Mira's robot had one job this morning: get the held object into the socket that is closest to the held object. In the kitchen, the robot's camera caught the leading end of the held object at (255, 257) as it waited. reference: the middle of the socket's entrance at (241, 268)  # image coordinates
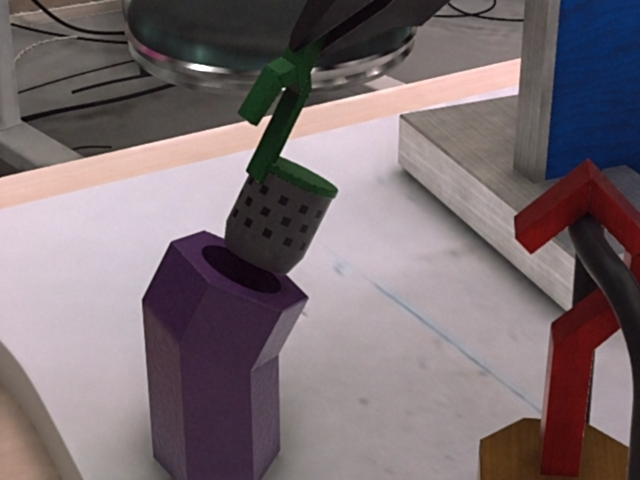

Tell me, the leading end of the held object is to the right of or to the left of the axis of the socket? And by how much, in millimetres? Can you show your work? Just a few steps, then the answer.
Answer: Leading end at (255, 257), socket at (241, 268)
Gap along the axis ≈ 4.8 mm
Pushed straight in, it lands at (248, 272)
Its miss has a component of 7.3 px to the right
Scale that way ≈ 3.55 px/mm
Offset = 7.3 / 3.55 = 2.1 mm
Answer: 2.1 mm right
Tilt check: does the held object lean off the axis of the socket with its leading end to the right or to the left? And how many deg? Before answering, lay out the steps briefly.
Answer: Leading end at (255, 257)
50 mm back along its center line: (334, 97)
If it were straight, that would be at (337, 102)
The difference has a component of 4.6 px to the left
At about 3.67 px/mm, that's 4.6 / 3.67 = 1.3 mm
Its rear end leans asin(1.3 / 50) = 1° that way, so its leading end points to the right
Answer: 1° right
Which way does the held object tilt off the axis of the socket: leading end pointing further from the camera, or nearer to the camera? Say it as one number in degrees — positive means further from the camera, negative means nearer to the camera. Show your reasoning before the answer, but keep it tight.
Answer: If it were straight, the held object would be seen about 71° from end-on
It's seen about 78° from end-on
Its rear end leans 78 - 71 = 7° further from the camera, so its leading end points nearer to the camera
Answer: -7
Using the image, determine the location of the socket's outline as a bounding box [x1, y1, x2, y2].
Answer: [201, 245, 281, 293]
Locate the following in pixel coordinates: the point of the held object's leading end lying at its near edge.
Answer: (252, 264)
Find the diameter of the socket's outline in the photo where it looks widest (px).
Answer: 89
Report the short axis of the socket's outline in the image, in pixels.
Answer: 29
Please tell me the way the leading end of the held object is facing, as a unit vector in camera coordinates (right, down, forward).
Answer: [-0.44, 0.88, 0.17]
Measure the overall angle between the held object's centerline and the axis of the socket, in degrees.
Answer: 7
